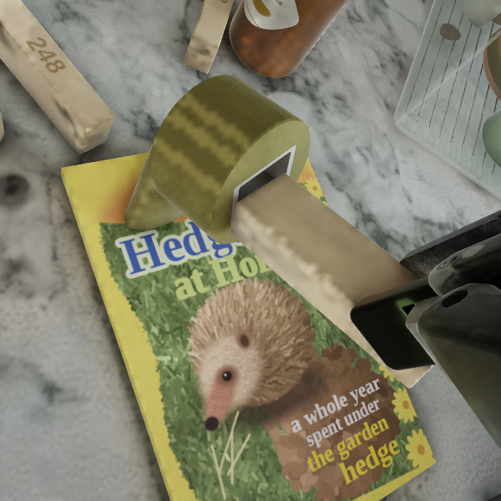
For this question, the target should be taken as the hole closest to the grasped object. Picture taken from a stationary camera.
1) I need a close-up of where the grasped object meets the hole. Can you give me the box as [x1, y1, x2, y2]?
[130, 60, 370, 300]
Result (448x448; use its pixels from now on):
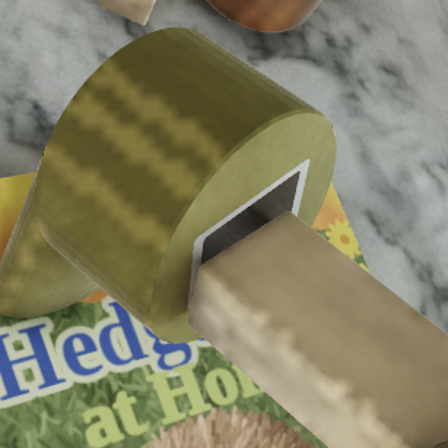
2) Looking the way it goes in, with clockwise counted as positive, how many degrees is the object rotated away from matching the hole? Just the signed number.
+6
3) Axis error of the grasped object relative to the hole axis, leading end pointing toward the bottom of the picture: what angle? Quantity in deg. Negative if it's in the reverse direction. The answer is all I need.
0
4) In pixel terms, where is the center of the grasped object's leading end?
(237, 265)
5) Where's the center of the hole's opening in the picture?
(248, 235)
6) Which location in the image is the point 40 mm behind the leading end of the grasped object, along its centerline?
(403, 398)
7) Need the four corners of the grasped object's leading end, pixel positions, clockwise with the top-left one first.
(197, 262), (288, 207), (270, 268), (185, 324)
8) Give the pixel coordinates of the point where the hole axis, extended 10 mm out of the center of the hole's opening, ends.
(287, 264)
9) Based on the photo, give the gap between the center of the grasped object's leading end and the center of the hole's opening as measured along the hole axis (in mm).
2.4 mm
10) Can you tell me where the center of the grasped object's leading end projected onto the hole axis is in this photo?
(257, 242)
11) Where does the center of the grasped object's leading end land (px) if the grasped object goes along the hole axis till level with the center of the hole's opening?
(227, 258)
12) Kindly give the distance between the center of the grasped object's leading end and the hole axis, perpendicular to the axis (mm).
6.0 mm
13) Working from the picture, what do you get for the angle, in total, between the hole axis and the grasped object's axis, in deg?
0°
